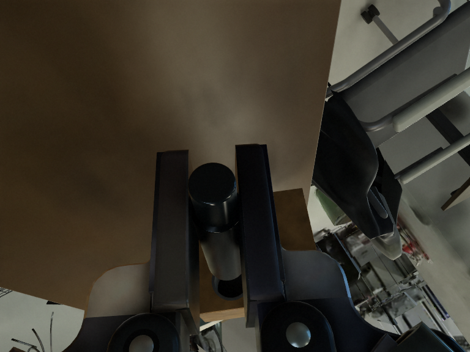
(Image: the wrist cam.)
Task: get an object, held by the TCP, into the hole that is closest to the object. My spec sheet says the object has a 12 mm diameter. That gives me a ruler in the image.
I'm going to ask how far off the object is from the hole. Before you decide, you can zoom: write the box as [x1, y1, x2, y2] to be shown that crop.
[160, 180, 290, 310]
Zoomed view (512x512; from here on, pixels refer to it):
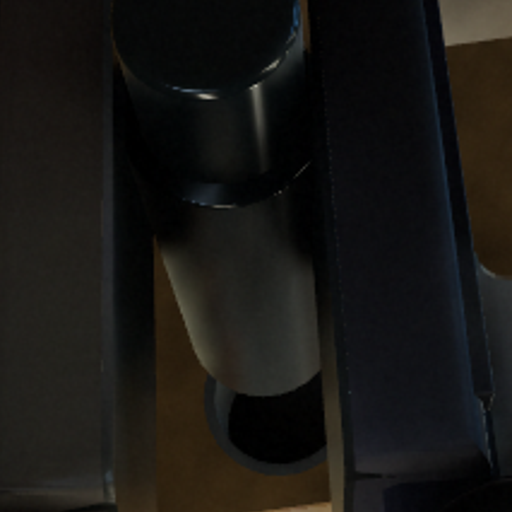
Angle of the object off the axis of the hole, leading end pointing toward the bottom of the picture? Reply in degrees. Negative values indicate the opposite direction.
1.5
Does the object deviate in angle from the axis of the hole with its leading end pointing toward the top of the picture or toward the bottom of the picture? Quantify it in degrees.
down, 1.5 degrees
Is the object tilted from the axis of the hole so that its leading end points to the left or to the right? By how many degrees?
left, 1.3 degrees
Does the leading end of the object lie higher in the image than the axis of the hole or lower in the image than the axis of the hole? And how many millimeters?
lower, 1.9 mm
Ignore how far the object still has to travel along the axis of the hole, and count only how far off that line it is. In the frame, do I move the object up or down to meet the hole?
up
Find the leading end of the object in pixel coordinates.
(264, 322)
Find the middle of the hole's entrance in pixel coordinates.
(280, 395)
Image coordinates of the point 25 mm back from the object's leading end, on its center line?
(243, 214)
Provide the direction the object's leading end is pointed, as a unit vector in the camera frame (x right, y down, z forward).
[0.04, 0.48, 0.88]
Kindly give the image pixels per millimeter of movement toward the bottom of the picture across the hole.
9.9
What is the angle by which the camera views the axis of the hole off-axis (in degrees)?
12.8 degrees
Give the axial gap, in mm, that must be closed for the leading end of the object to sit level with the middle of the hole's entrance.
Can't tell exactly from nearly end-on: about 24 to 41 mm. A side view would help.
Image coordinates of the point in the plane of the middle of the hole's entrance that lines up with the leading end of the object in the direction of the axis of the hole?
(291, 414)
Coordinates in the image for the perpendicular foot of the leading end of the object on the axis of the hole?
(250, 300)
